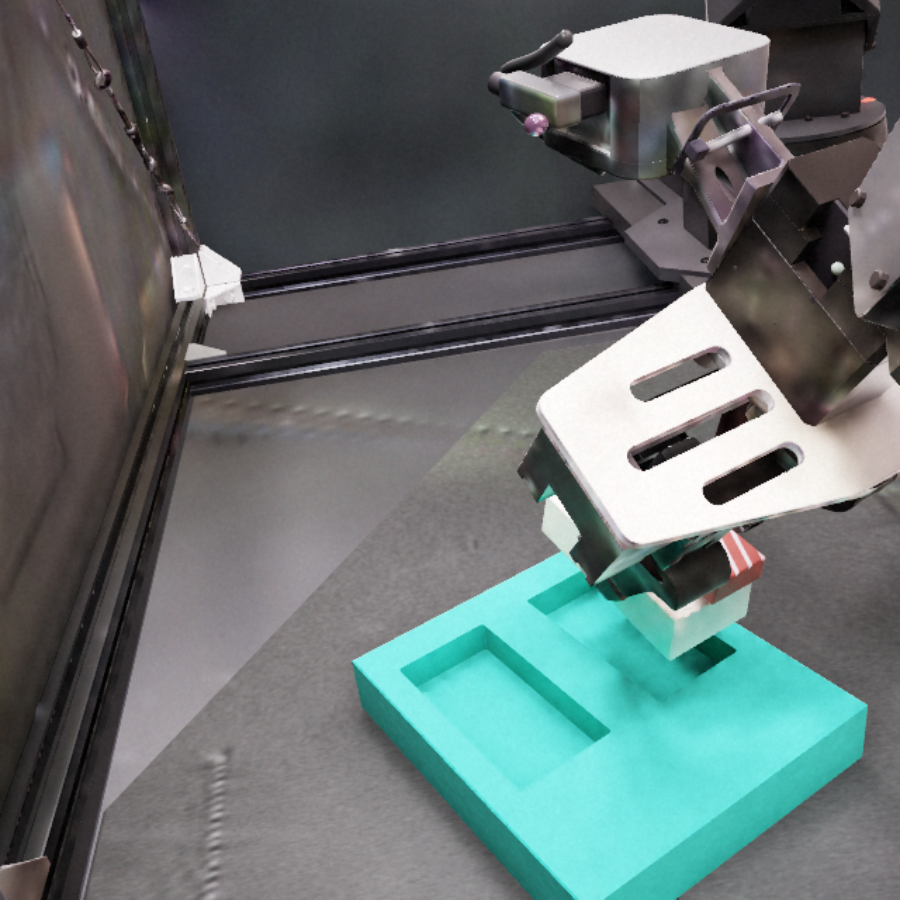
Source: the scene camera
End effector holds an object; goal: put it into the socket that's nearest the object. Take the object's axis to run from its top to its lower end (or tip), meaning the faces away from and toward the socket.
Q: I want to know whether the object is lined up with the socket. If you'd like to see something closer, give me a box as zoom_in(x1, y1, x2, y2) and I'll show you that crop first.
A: zoom_in(450, 380, 870, 800)
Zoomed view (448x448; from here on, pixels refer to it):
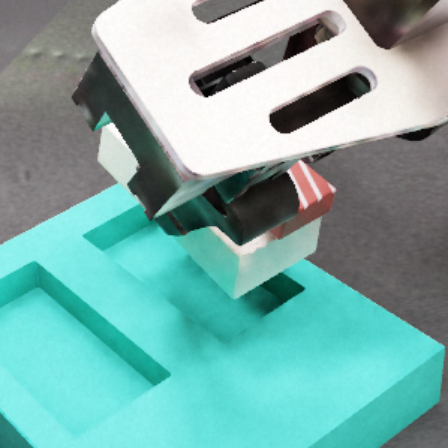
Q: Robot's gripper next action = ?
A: Swing the object's top 8.6 degrees to the left and 10.1 degrees away from the viewer, pivoting on its lower end. Shift the object 5 mm to the left. Then guide it straight in.
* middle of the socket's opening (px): [188, 260]
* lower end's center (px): [201, 207]
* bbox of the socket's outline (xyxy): [80, 192, 307, 343]
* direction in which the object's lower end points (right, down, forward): [0.00, 0.76, 0.65]
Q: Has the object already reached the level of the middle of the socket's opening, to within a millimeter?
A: no
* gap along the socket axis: 23 mm
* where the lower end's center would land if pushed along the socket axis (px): [203, 260]
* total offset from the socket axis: 5 mm
